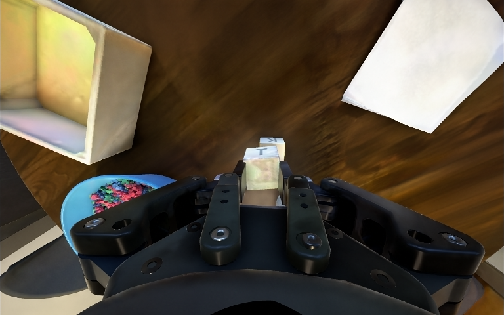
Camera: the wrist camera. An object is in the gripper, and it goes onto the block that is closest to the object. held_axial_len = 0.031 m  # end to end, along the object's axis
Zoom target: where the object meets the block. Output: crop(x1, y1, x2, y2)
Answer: crop(200, 90, 300, 190)
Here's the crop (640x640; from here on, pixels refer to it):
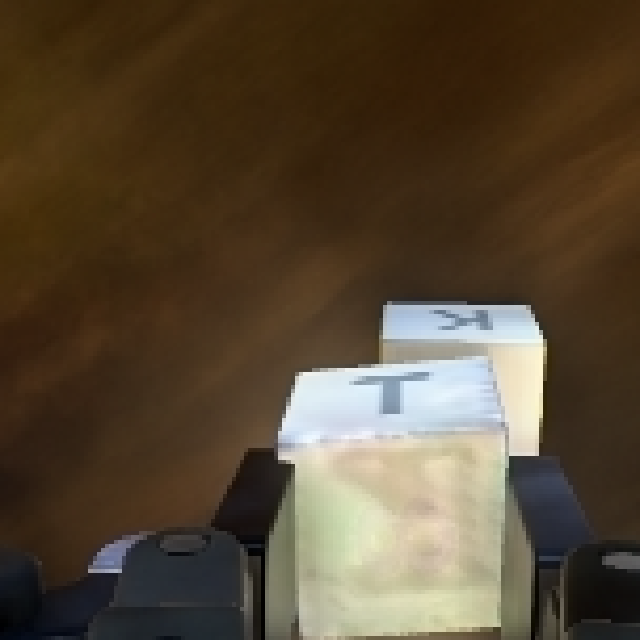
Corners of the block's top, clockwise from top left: (379,337), (547,340), (537,494), (377,490)
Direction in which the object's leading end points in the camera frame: [0.06, -0.34, 0.94]
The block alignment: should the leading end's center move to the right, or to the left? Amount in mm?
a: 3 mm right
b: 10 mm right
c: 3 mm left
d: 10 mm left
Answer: b
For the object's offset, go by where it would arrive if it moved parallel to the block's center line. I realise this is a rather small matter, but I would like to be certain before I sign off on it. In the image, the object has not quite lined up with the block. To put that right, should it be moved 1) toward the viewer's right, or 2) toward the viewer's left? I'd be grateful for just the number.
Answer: 1
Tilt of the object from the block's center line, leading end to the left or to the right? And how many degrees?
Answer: 0°
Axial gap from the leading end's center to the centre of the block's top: 27 mm
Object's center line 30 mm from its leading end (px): (400,532)
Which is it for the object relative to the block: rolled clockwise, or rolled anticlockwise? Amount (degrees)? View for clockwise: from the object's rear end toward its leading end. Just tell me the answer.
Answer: Anticlockwise, 6°
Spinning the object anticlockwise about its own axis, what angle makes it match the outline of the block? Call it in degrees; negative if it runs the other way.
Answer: -6
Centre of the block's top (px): (460,417)
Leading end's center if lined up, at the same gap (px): (468,472)
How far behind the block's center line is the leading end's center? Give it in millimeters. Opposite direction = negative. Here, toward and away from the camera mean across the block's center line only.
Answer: -4
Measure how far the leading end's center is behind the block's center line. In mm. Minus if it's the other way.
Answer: -4
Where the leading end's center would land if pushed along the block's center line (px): (400,399)
